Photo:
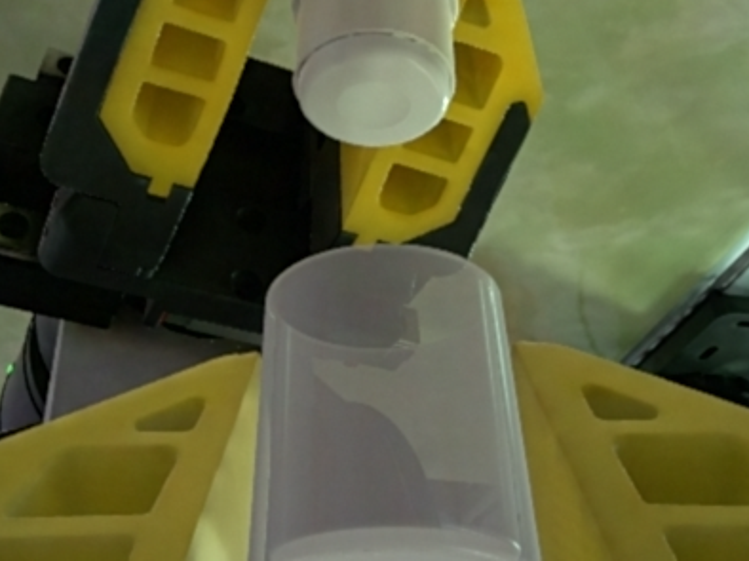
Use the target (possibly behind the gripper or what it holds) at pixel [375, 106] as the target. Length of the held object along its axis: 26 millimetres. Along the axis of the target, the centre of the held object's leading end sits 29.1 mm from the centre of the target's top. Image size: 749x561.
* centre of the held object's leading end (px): (382, 301)
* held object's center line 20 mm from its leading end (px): (390, 507)
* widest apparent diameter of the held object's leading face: 233 px
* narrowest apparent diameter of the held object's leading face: 109 px
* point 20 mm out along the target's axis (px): (377, 237)
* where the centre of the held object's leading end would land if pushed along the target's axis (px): (378, 98)
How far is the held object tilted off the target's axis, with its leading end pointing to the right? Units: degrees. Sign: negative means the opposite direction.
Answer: -1.0
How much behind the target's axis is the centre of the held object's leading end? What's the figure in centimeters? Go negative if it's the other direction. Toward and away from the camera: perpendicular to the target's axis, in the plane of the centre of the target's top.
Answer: -0.2
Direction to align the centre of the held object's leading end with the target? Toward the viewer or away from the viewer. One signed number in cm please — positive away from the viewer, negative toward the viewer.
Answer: 0.2
